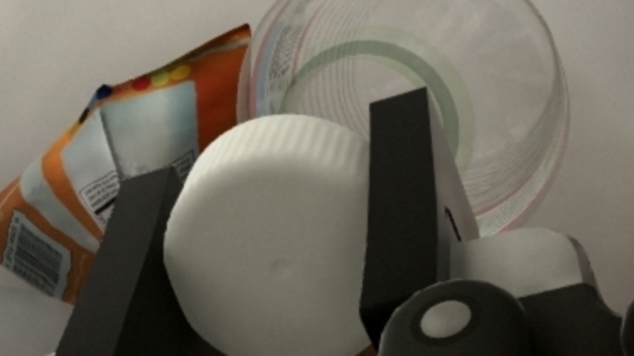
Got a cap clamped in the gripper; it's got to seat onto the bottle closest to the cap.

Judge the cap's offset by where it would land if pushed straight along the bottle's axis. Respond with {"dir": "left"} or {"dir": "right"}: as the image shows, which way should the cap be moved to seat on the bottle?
{"dir": "right"}

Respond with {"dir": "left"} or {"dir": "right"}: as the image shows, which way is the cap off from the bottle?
{"dir": "left"}

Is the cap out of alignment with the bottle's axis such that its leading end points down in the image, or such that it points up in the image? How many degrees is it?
up, 15°

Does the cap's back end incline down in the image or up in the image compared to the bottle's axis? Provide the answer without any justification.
down

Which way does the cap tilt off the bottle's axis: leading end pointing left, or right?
left

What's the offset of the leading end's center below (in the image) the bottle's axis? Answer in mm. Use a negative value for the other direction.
7

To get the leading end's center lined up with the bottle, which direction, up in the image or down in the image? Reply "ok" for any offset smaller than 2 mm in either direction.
up

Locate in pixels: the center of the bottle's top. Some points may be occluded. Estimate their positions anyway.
[366, 132]

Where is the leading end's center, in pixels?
[294, 223]

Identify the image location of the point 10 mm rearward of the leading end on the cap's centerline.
[282, 263]

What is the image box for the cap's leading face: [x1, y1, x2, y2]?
[180, 114, 410, 324]

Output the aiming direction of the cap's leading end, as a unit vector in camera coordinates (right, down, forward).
[0.13, -0.29, 0.95]

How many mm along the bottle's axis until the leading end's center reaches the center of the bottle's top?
Hard to tell when looking along the axis: roughly 25 to 42 mm. A look from the side would help.

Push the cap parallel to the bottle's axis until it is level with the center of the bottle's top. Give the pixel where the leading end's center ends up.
[350, 174]

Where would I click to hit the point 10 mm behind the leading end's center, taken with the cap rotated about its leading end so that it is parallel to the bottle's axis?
[273, 240]
